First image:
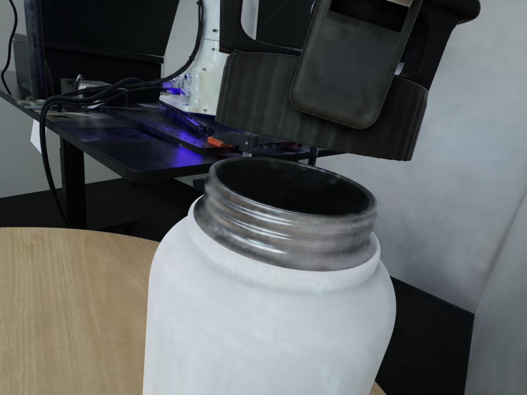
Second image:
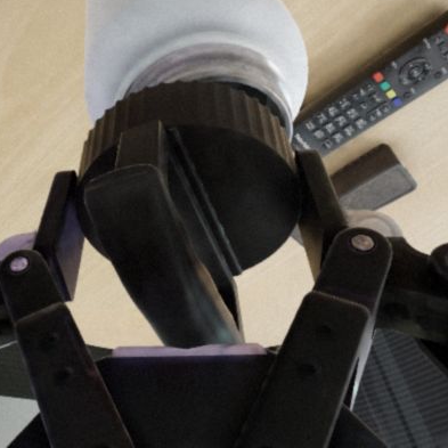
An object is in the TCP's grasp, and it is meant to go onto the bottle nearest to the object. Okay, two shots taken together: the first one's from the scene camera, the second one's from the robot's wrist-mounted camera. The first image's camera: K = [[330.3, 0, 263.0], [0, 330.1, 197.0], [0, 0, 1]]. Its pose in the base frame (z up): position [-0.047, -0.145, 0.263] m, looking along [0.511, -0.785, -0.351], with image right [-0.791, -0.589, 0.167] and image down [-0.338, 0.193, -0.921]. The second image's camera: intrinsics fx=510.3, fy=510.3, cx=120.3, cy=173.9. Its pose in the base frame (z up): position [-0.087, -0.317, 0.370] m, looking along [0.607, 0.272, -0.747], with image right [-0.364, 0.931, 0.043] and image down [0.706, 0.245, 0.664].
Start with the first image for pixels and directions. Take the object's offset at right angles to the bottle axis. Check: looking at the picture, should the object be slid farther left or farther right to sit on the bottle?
Farther left

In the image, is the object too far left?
No

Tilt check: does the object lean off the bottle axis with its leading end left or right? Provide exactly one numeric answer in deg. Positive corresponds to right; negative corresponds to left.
0

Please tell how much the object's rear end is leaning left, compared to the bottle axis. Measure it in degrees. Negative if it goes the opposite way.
0

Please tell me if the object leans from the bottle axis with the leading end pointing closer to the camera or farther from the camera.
Closer

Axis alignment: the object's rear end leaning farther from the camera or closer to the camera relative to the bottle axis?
Farther

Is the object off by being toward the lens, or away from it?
Away from the lens, 11.1 mm.

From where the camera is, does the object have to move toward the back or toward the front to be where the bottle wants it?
front
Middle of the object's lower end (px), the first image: (310, 139)
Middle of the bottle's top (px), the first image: (293, 180)
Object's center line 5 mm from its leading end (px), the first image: (313, 125)
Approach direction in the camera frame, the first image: [-0.17, 0.92, 0.35]
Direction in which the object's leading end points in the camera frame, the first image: [-0.18, 0.95, 0.25]
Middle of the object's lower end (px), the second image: (184, 168)
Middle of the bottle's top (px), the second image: (210, 146)
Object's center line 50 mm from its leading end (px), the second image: (190, 296)
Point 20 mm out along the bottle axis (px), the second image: (221, 185)
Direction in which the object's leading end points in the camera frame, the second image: [0.06, -0.67, 0.74]
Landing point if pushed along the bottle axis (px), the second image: (179, 144)
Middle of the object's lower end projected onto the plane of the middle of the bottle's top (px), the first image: (302, 173)

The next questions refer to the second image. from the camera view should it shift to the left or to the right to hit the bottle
to the right

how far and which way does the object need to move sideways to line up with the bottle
10.5 mm right
